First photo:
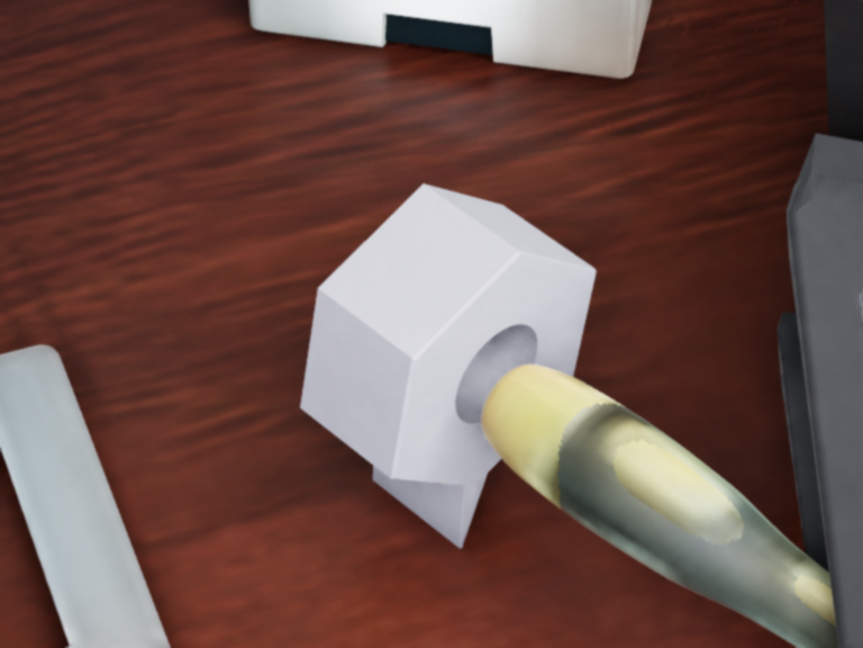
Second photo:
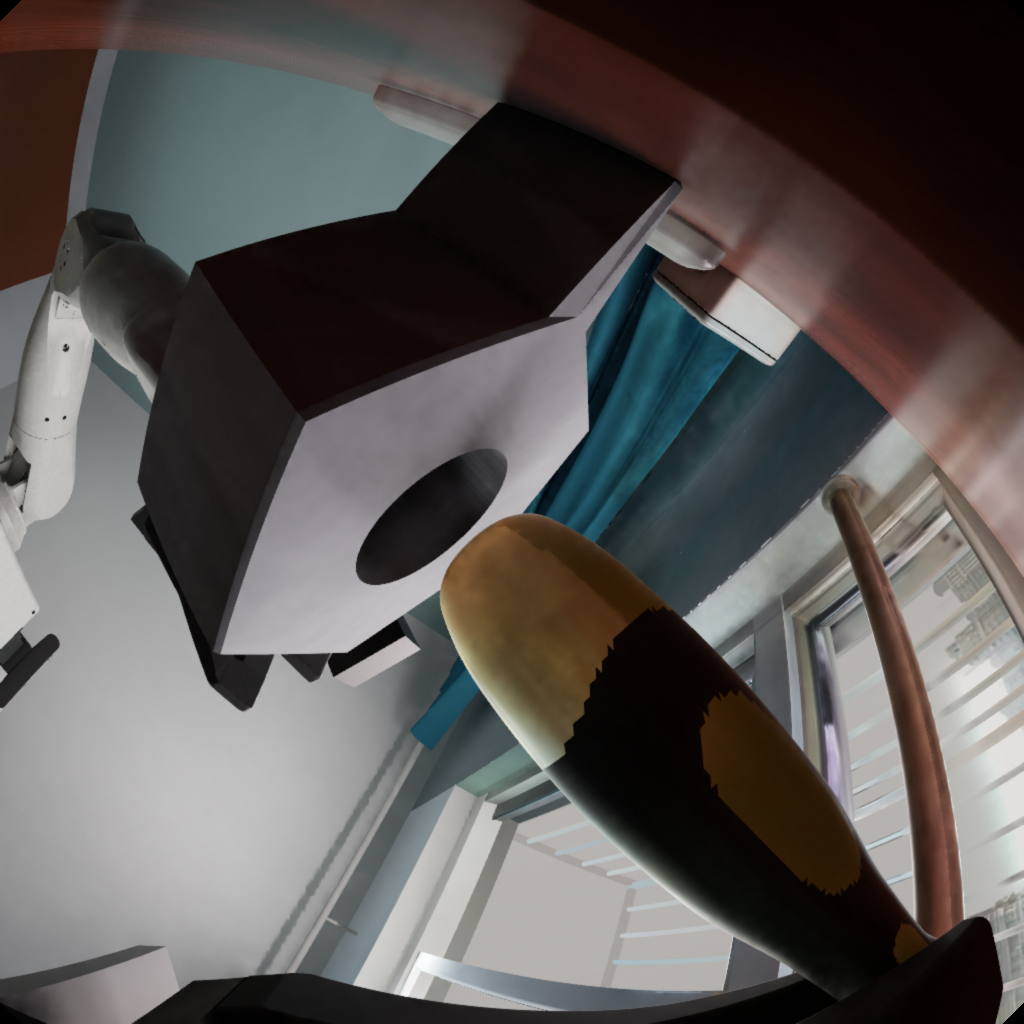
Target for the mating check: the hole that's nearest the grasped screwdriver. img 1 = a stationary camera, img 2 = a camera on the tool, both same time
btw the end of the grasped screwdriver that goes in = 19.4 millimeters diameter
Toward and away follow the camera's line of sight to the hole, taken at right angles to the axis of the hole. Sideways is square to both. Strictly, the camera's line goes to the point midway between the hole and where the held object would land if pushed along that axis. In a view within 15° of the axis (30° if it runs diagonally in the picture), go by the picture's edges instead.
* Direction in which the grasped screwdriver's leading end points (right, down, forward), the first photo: [-0.75, -0.52, 0.42]
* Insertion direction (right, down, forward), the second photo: [-0.66, -0.70, 0.28]
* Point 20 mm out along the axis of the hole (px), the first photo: (579, 434)
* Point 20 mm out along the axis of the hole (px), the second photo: (564, 665)
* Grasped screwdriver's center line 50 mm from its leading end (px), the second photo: (789, 874)
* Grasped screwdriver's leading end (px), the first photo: (499, 392)
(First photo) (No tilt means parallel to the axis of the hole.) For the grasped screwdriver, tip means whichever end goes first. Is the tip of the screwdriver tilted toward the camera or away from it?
toward
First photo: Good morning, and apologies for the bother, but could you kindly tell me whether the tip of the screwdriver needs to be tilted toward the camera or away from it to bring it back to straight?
Away
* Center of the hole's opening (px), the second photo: (435, 521)
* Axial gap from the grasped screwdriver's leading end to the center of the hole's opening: 4.4 mm
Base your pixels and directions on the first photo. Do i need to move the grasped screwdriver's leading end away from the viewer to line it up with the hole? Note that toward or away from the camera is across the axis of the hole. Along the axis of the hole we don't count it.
Yes
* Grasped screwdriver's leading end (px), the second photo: (480, 548)
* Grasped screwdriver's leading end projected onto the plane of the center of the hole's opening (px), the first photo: (481, 379)
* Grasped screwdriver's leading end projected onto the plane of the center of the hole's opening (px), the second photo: (455, 520)
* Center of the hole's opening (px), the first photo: (496, 374)
